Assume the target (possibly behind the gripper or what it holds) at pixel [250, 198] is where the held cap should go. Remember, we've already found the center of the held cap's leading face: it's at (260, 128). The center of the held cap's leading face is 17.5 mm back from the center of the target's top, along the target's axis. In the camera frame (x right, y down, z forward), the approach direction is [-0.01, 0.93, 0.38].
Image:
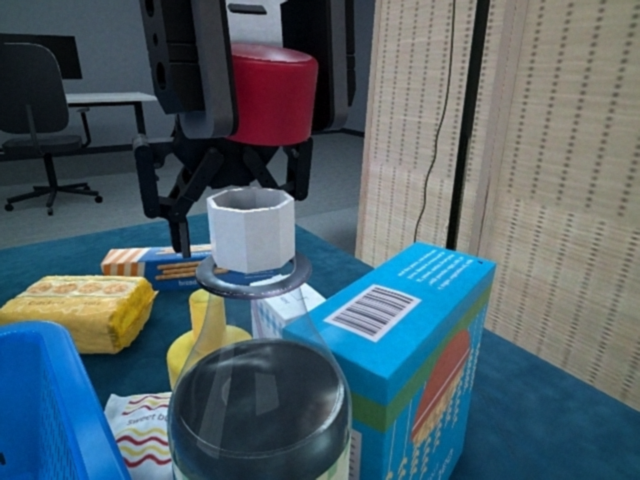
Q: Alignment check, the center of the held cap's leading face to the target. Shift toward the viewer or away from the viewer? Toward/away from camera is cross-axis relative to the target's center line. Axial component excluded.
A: Toward
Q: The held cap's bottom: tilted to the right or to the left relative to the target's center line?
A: Left
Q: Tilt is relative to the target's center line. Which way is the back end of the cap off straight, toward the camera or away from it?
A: Toward the camera, by 10°.
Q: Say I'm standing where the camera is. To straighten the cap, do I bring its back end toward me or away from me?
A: Away
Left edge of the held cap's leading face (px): (208, 124)
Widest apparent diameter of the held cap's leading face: 102 px
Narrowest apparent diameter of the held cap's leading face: 31 px
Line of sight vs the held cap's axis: 73 degrees
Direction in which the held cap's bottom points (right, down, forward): [-0.12, 0.85, 0.51]
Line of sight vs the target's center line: 74 degrees
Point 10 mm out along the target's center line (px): (248, 163)
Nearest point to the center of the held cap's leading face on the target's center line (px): (247, 134)
